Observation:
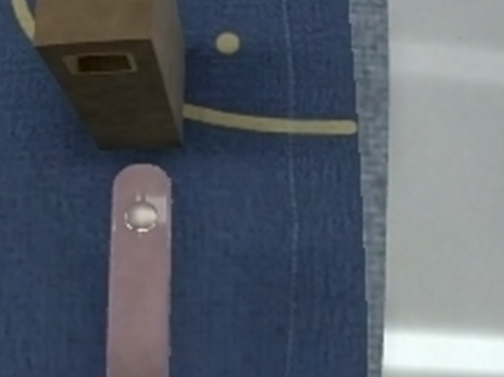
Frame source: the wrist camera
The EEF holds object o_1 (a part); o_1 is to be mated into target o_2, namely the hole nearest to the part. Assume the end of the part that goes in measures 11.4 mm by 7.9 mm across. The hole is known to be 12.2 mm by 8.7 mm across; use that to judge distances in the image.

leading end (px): (143, 170)
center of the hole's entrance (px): (100, 63)
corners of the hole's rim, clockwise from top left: (67, 57), (126, 53), (132, 70), (76, 73)
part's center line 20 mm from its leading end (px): (140, 263)
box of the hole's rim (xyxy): [67, 53, 132, 73]
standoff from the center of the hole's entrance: 25.3 mm
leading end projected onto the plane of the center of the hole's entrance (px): (146, 58)
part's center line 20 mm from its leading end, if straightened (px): (140, 266)
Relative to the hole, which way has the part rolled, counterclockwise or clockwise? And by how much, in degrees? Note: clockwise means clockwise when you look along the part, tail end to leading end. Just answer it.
5° clockwise
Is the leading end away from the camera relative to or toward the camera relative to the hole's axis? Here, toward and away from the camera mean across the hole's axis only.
toward
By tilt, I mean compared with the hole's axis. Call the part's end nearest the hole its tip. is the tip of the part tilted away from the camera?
yes
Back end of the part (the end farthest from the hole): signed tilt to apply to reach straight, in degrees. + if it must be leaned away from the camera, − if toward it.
7°
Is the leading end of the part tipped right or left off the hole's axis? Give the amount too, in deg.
0°
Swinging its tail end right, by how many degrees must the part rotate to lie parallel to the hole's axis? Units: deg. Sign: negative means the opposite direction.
0
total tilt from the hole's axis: 7°
